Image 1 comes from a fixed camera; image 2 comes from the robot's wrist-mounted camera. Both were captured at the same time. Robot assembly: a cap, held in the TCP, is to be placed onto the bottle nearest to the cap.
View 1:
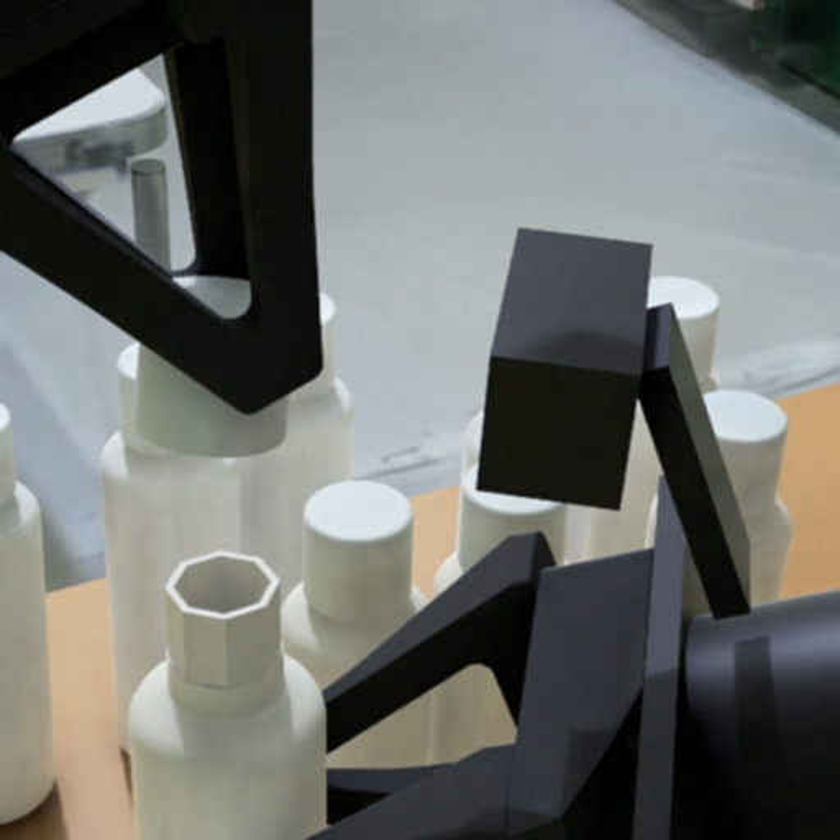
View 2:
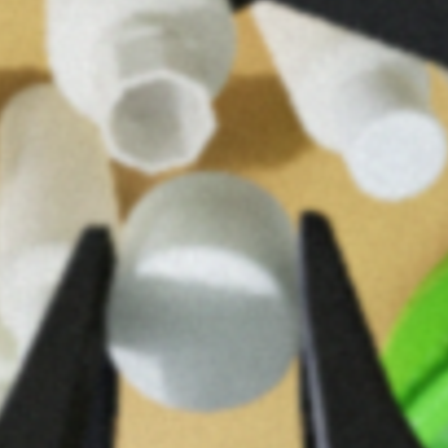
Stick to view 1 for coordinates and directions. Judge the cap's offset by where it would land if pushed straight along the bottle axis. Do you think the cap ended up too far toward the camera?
Yes
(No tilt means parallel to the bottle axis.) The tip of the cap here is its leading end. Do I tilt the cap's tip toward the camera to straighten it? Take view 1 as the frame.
No.
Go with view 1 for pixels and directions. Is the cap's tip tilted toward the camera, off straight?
Yes.
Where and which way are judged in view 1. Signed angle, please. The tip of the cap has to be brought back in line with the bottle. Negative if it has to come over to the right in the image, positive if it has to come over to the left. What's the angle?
-6°
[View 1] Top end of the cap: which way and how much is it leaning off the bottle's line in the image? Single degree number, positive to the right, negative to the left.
6°
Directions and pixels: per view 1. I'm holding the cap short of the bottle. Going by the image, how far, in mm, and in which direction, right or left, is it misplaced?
1.3 mm, left
